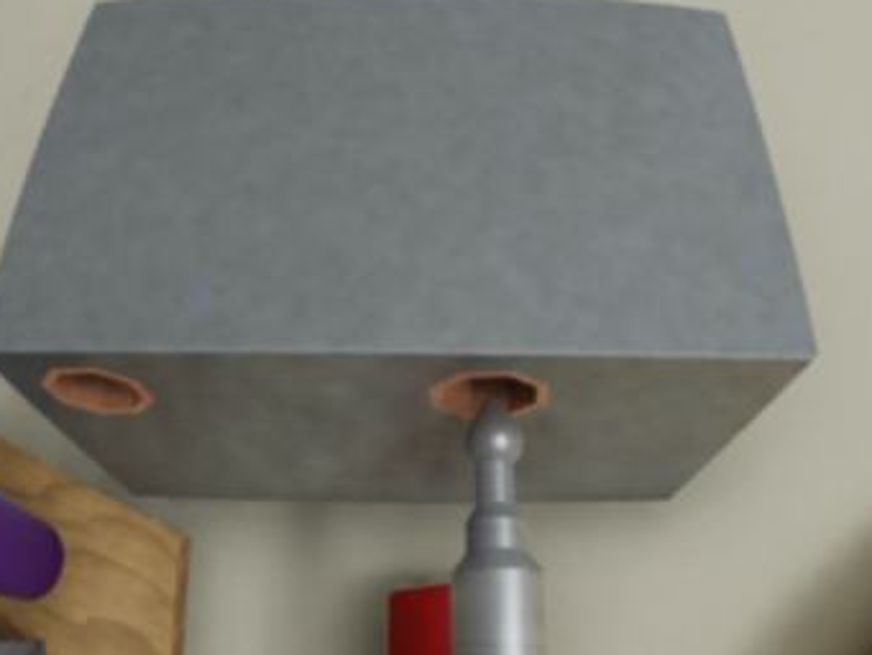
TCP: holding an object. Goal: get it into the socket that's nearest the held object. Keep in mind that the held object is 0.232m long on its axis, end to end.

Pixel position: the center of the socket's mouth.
(489, 396)
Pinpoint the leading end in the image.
(492, 400)
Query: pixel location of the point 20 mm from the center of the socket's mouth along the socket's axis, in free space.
(494, 590)
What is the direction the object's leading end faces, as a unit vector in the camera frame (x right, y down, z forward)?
[-0.03, -0.93, 0.36]
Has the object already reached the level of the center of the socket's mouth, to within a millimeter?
yes
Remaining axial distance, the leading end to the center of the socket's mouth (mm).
0.6 mm
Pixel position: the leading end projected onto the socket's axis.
(489, 402)
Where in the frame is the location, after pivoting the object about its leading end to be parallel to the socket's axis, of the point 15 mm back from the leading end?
(497, 544)
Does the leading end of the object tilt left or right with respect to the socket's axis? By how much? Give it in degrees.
0°
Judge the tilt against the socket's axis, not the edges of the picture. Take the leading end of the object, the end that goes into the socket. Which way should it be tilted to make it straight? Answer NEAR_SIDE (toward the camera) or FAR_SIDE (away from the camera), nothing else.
FAR_SIDE
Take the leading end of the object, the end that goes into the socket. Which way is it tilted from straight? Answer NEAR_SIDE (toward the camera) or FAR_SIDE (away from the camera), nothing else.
NEAR_SIDE
